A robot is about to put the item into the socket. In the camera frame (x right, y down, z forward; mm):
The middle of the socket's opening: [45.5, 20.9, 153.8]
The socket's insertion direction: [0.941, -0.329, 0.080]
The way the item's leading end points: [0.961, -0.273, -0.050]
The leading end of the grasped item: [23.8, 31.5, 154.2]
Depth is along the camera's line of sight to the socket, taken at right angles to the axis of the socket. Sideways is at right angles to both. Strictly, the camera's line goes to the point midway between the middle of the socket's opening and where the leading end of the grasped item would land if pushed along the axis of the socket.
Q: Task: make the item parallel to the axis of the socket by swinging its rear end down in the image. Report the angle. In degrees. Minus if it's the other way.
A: +5

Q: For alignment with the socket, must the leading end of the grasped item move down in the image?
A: No

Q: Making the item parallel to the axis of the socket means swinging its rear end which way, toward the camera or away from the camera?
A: Toward

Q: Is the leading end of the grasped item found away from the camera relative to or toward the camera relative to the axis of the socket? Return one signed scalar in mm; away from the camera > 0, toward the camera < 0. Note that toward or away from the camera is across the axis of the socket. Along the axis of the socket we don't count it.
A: +2.9
